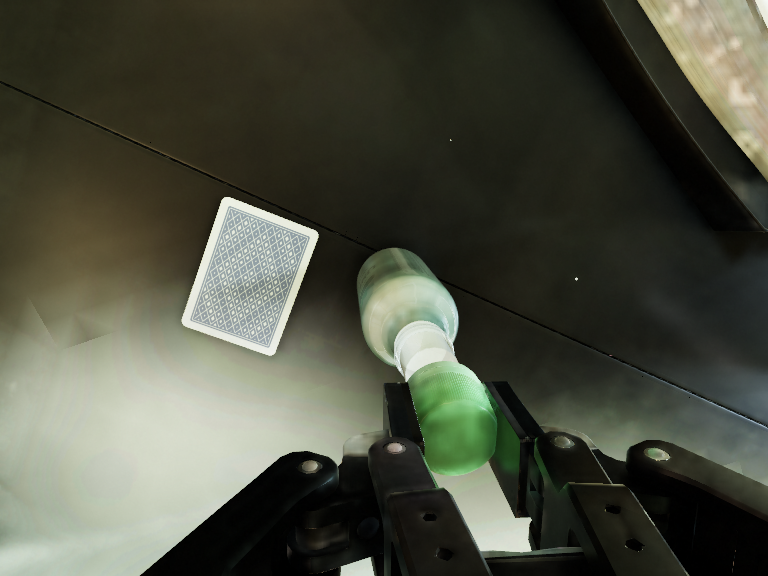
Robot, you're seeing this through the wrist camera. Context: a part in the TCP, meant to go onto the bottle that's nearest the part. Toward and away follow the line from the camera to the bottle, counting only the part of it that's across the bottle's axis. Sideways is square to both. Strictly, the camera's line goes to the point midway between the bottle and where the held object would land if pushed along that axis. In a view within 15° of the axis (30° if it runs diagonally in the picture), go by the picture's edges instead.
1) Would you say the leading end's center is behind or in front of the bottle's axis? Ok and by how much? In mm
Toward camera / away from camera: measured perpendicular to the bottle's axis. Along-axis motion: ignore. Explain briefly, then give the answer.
Leading end at (441,396), bottle at (432,374)
Gap along the axis ≈ 33.3 mm
Pushed straight on, it lands at (426,359)
Its miss has a component of 16.4 px toward the viewer
Scale that way ≈ 2.53 px/mm
Offset = 16.4 / 2.53 = 6.5 mm
Answer: 6.5 mm in front
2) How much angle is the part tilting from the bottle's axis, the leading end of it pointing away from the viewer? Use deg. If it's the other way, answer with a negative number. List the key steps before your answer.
Leading end at (441,396)
20 mm back along its center line: (453,434)
If it were straight, that would be at (454,426)
The difference has a component of 7.6 px away from the viewer
At about 3.29 px/mm, that's 7.6 / 3.29 = 2.3 mm
Its rear end leans asin(2.3 / 20) = 7° that way, so its leading end points toward the viewer
Answer: -7
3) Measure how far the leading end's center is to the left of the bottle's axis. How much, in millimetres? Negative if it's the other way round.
0.2
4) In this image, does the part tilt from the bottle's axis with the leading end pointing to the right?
yes
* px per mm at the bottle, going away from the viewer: 2.5
